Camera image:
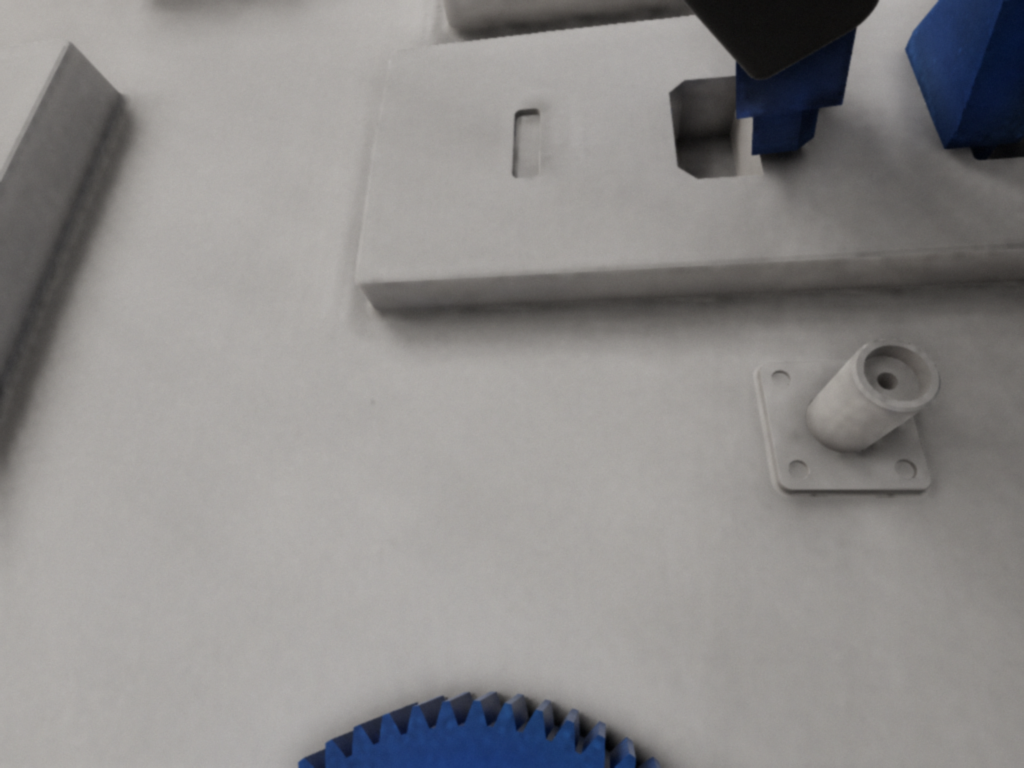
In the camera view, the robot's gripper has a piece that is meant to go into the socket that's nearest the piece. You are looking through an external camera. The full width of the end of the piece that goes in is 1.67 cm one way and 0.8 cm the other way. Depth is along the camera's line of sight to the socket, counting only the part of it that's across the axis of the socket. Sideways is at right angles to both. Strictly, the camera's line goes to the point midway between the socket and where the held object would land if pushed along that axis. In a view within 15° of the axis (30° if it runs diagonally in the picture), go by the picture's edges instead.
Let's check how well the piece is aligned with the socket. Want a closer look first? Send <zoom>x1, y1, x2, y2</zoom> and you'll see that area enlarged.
<zoom>584, 0, 1024, 440</zoom>
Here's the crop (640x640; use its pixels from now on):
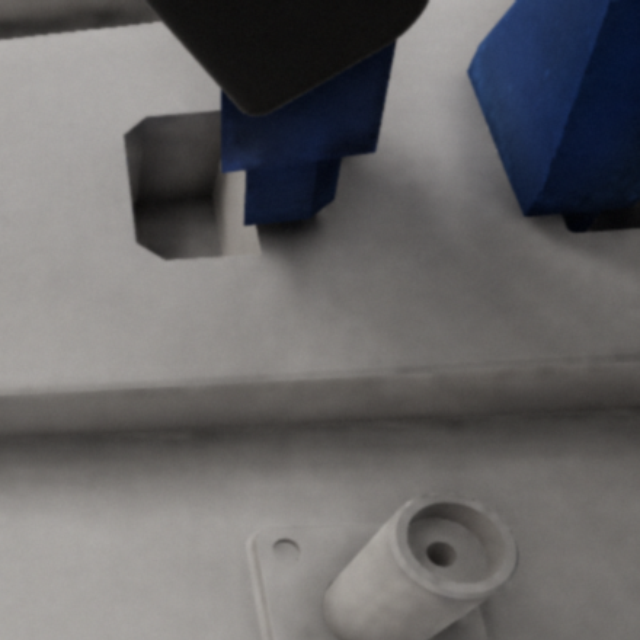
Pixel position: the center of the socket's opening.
(188, 182)
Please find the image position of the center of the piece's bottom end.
(290, 157)
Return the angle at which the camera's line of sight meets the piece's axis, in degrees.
48
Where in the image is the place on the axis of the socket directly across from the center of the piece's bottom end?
(192, 163)
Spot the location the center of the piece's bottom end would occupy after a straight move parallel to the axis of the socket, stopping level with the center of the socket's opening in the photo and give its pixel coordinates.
(283, 176)
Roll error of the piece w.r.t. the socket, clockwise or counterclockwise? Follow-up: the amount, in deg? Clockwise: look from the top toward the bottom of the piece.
10 degrees clockwise
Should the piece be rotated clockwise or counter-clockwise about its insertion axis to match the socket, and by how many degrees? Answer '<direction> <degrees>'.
counter-clockwise 10
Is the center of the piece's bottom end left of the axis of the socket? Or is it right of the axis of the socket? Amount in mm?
9.0 mm right
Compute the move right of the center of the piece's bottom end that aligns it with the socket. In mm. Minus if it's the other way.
-9.0
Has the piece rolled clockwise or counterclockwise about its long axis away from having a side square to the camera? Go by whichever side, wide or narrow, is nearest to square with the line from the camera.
counterclockwise
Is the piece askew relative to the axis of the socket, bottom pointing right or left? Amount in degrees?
12 degrees right
